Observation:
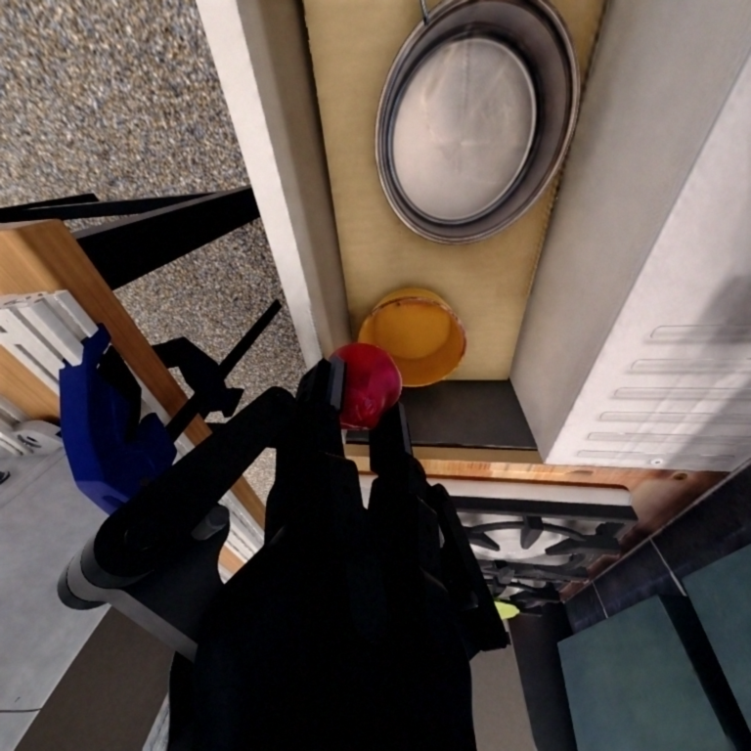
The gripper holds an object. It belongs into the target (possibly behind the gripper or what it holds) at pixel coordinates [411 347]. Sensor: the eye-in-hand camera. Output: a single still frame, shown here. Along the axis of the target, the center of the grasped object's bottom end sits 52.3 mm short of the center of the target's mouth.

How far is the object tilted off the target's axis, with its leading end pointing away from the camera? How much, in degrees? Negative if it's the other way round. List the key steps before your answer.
If it were straight, the object would be seen about 41° from end-on
It's seen about 35° from end-on
Its tail end leans 41 - 35 = 6° toward the camera, so its leading end points away from the camera
So: 6

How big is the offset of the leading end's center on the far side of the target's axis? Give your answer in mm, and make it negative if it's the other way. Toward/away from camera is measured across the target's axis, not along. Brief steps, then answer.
Leading end at (362,373), target at (411,347)
Gap along the axis ≈ 52.3 mm
Pushed straight in, it lands at (372,328)
Its miss has a component of 14.9 px toward the camera
Scale that way ≈ 1.13 px/mm
Offset = 14.9 / 1.13 = 13.2 mm
So: -13.2

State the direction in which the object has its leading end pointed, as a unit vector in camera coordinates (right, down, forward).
[0.11, -0.57, 0.82]

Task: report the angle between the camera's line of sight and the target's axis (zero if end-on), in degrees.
34°
